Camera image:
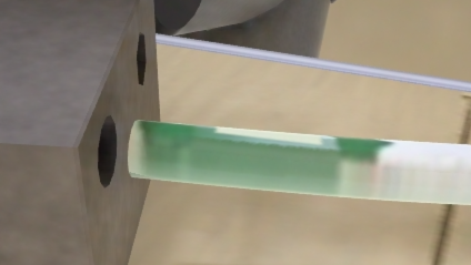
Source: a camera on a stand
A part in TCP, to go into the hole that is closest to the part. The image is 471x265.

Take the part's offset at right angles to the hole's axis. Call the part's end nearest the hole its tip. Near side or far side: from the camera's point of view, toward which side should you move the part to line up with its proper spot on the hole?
Near side

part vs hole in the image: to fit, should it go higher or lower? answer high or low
low

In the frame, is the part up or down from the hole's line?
It's up from the line in the frame.
